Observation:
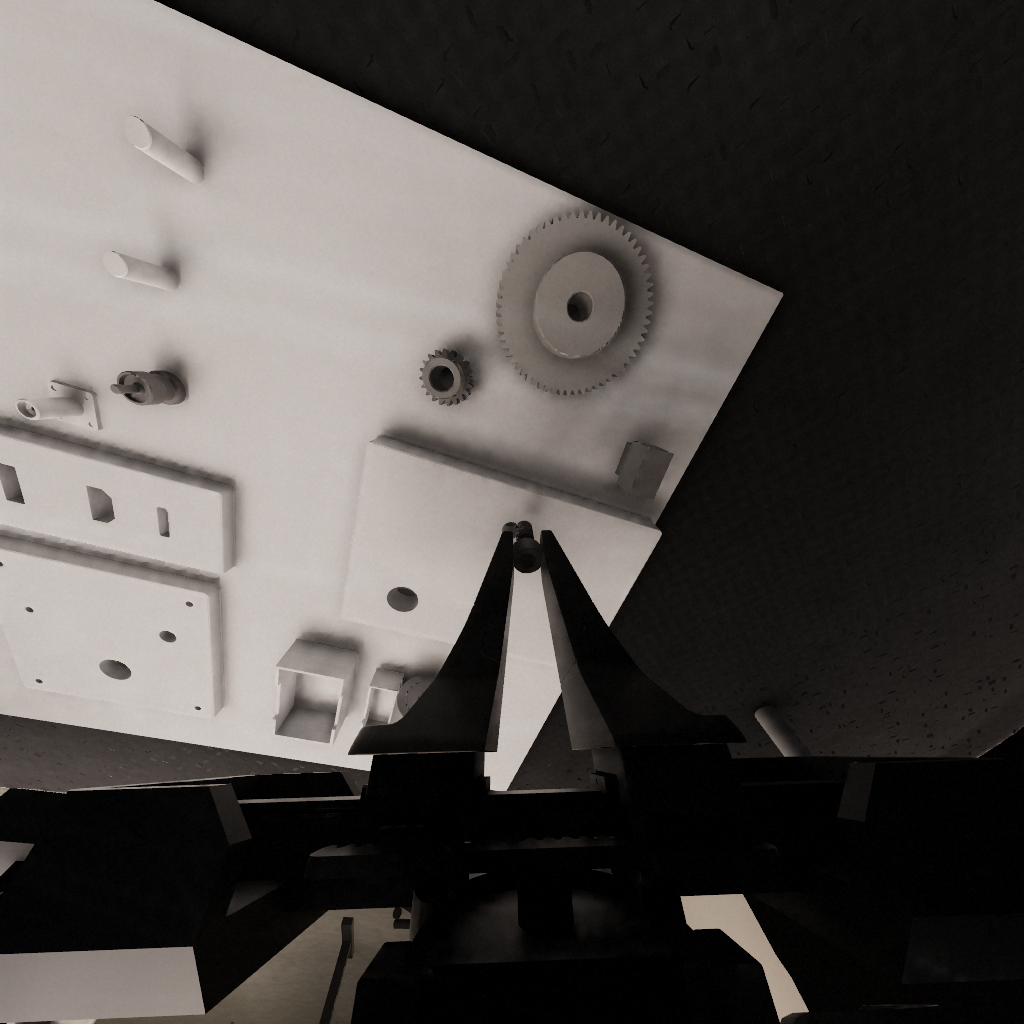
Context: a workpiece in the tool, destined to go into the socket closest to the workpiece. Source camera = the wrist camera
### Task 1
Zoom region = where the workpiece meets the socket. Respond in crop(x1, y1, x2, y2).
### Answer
crop(480, 490, 580, 590)
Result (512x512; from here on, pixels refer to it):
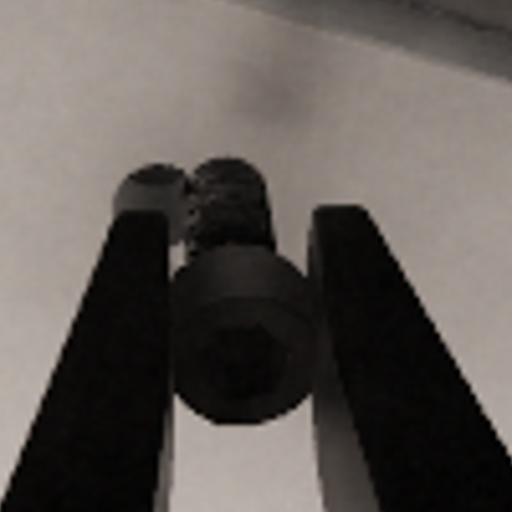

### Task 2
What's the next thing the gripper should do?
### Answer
Shift the workpiece 6 mm left and 5 mm away from the camera. Then guide it straight in.

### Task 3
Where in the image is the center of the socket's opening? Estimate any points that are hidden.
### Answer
(159, 207)

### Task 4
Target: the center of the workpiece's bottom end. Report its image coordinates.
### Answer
(223, 191)

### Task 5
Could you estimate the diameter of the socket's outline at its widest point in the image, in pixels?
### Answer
92 px

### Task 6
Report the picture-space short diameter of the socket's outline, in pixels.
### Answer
82 px

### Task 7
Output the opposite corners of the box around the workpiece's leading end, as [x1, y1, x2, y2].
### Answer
[181, 153, 266, 228]

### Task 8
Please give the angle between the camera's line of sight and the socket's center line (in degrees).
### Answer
27°

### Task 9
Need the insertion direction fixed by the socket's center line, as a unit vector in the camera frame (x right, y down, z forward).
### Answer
[-0.03, -0.39, 0.92]

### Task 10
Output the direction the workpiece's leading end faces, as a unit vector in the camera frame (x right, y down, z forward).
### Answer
[-0.02, -0.42, 0.91]

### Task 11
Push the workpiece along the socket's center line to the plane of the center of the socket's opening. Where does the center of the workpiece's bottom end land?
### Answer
(219, 158)

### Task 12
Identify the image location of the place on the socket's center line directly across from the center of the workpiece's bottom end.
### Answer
(161, 242)

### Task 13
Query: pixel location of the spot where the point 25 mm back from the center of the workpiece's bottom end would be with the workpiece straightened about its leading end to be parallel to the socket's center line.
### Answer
(243, 331)
